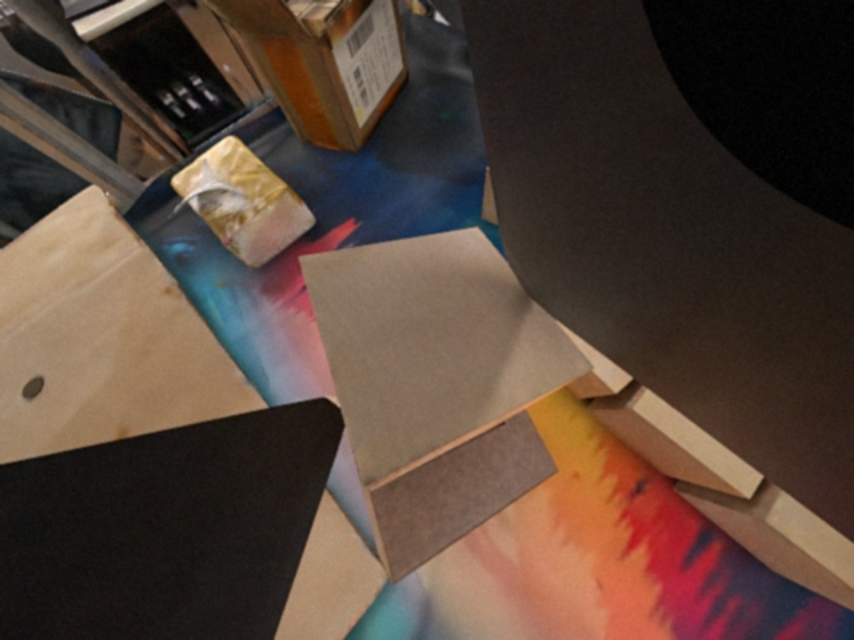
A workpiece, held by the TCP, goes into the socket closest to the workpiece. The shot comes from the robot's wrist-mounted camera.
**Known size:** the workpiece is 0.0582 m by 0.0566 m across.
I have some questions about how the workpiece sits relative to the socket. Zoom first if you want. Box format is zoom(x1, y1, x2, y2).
zoom(200, 180, 610, 590)
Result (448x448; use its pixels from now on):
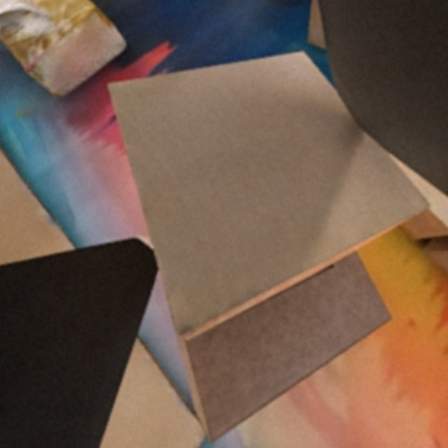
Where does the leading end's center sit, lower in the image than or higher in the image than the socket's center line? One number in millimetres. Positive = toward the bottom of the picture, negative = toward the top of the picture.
3.8
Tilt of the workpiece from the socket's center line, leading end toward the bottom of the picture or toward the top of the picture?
Down
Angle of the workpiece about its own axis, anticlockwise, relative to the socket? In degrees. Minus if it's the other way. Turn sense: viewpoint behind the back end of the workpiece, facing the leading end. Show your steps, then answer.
Across its leading end, its midline runs from [161, 257] to [292, 204]
Matched to the socket, that would run from [161, 255] to [293, 206]
So it's rolled about 1° anticlockwise
So: 1
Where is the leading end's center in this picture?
[233, 228]
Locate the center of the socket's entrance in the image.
[255, 228]
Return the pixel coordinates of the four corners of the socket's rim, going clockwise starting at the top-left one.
[173, 188], [282, 160], [334, 266], [215, 326]
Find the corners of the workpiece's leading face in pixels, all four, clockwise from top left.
[142, 192], [264, 154], [328, 266], [186, 341]
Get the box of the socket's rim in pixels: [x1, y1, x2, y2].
[173, 160, 334, 326]
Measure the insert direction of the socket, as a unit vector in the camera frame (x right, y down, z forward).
[-0.28, 0.49, 0.82]
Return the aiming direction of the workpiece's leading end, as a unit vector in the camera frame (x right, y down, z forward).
[-0.16, 0.56, 0.81]
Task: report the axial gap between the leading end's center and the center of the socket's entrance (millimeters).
10.1 mm
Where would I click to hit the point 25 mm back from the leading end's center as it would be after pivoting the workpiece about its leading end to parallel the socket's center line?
[251, 208]
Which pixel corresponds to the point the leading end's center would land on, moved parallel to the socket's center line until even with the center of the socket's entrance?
[228, 234]
